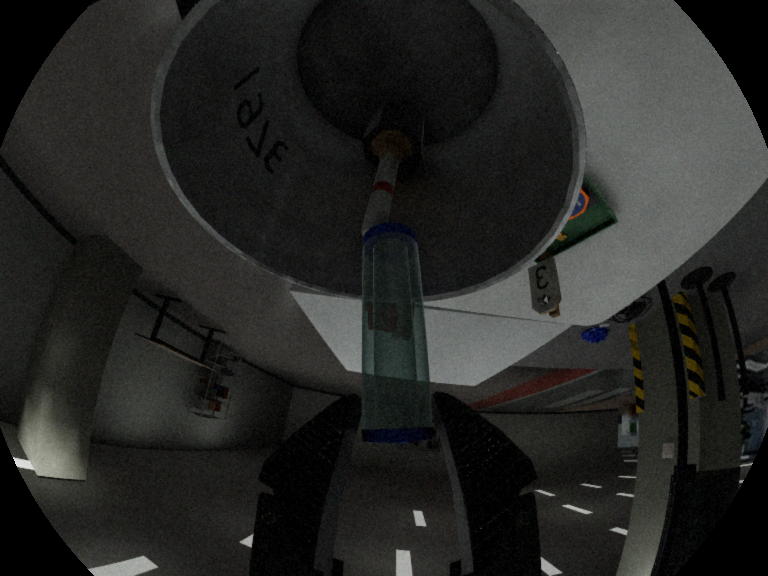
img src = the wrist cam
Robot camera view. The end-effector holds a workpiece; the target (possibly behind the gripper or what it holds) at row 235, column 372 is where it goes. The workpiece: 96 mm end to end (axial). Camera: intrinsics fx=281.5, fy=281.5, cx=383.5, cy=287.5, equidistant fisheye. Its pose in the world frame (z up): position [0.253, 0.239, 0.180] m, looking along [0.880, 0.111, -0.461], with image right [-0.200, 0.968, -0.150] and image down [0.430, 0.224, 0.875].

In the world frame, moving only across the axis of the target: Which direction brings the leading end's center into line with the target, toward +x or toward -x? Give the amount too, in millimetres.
+x, 3.9 mm
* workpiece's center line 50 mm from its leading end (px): [393, 332]
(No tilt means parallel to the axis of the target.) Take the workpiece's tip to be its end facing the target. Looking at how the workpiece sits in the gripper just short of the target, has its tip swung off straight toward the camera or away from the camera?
Its tip has swung 2° away from the camera.
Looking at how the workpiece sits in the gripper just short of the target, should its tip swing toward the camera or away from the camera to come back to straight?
Its tip should swing 2° toward the camera.
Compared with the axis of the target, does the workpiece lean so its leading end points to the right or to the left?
left
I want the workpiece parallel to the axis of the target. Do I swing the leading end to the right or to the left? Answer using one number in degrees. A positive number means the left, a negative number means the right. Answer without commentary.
-10
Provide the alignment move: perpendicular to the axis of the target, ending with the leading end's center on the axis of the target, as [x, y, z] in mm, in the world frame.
[3.9, -9.1, 0.0]
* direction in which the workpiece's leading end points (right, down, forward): [-0.02, -0.88, 0.47]
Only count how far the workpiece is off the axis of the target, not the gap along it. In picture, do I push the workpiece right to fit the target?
No
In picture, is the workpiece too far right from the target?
Yes
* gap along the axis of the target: 3.0 mm
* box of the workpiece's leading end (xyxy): [362, 222, 416, 255]
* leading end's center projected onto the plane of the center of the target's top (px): [390, 235]
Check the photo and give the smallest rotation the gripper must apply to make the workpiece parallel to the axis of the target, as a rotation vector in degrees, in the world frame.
[10, 2, 0]
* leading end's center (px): [389, 239]
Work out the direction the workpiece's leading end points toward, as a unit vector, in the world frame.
[0.04, -0.17, -0.98]
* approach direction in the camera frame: [0.15, -0.87, 0.46]
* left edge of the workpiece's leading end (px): [362, 238]
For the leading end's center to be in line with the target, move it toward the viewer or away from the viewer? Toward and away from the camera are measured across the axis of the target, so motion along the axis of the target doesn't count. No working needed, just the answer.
away
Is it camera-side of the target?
Yes.
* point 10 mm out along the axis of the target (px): [369, 250]
